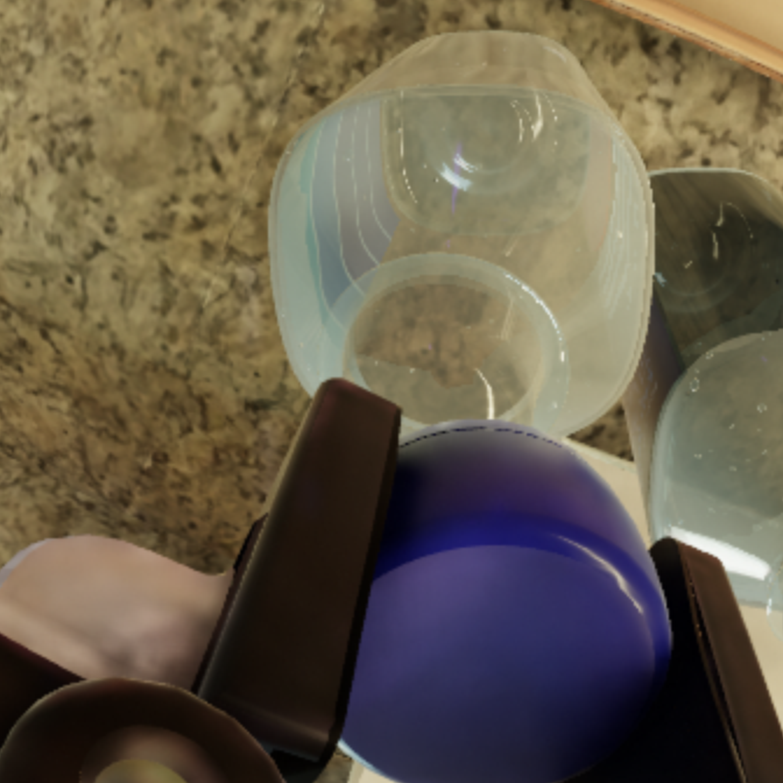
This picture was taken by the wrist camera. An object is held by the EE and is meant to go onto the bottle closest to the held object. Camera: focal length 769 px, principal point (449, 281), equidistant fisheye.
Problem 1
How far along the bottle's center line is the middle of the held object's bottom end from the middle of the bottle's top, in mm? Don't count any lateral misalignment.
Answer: 10.8 mm

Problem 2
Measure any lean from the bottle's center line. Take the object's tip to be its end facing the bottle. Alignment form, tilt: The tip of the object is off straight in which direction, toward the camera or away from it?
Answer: The tip is off straight by 13° away from the camera.

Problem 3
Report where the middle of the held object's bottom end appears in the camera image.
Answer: (475, 547)

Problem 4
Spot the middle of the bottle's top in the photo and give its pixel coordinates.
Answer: (425, 456)

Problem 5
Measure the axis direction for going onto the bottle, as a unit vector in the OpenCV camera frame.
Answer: [0.08, -0.39, 0.92]

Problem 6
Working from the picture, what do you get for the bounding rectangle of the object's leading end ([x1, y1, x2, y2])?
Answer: [332, 414, 616, 658]

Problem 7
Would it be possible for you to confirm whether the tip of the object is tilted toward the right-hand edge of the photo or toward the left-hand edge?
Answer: It is tilted toward the left-hand edge.

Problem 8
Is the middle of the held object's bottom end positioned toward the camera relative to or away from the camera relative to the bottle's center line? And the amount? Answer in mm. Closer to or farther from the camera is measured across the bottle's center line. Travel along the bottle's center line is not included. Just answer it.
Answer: Away, 2.5 mm

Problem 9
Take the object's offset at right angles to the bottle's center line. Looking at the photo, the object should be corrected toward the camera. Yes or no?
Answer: Yes

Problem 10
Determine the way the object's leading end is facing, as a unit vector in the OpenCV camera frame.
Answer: [-0.01, -0.18, 0.98]

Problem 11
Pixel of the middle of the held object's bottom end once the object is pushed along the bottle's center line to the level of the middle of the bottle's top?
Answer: (480, 482)

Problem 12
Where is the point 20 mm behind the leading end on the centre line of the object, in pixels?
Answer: (486, 673)
